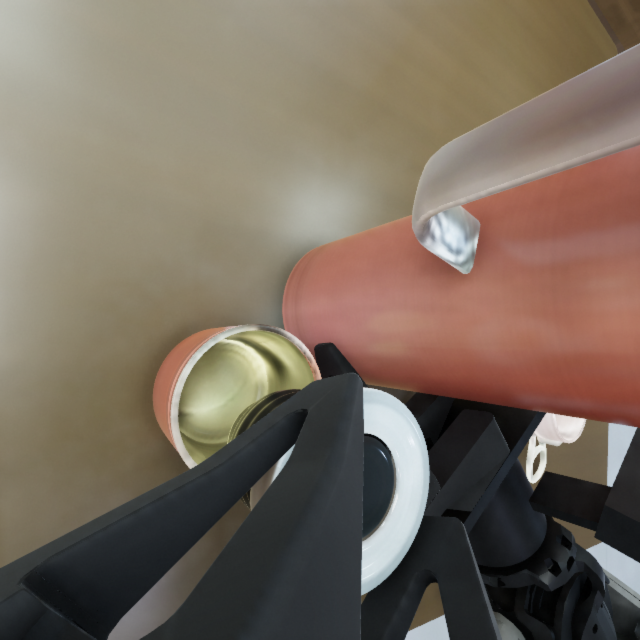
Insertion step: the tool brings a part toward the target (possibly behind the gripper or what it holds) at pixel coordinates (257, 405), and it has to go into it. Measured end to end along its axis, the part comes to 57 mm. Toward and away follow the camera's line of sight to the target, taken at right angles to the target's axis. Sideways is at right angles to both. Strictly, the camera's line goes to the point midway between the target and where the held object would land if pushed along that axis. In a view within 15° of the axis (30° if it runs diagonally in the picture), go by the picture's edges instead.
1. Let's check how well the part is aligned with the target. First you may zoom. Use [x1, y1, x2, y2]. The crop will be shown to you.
[150, 290, 480, 620]
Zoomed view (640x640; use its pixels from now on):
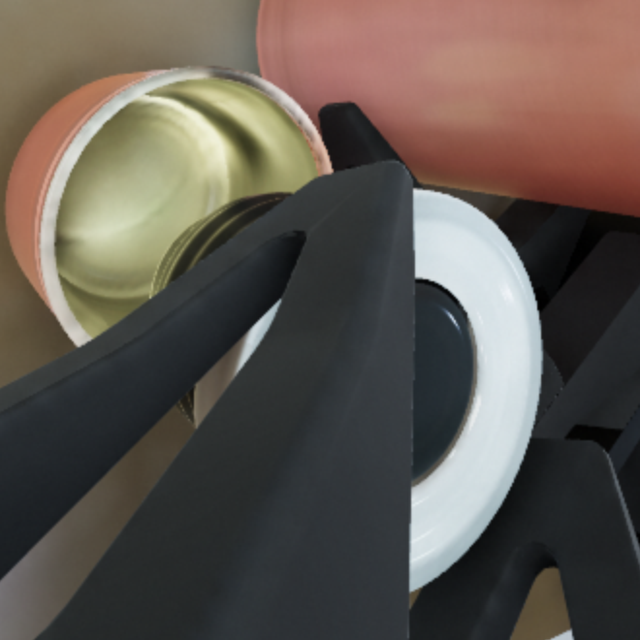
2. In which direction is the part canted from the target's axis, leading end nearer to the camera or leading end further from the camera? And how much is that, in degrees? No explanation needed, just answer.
1° further
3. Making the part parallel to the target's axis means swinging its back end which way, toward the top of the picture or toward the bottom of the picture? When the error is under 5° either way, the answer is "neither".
neither
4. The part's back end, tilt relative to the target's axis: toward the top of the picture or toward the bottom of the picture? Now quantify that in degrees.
1° up
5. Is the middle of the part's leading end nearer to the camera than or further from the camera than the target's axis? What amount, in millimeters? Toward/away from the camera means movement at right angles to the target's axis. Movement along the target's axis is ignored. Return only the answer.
8.3 mm further
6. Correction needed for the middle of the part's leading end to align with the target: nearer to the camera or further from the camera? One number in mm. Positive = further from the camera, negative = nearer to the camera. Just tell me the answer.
-8.3
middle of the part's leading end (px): (227, 290)
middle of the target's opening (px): (207, 223)
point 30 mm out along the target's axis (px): (281, 253)
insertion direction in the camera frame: [-0.56, 0.03, 0.83]
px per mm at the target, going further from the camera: 4.4
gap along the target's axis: 4.7 mm
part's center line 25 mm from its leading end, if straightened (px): (292, 326)
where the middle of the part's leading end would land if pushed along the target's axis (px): (217, 284)
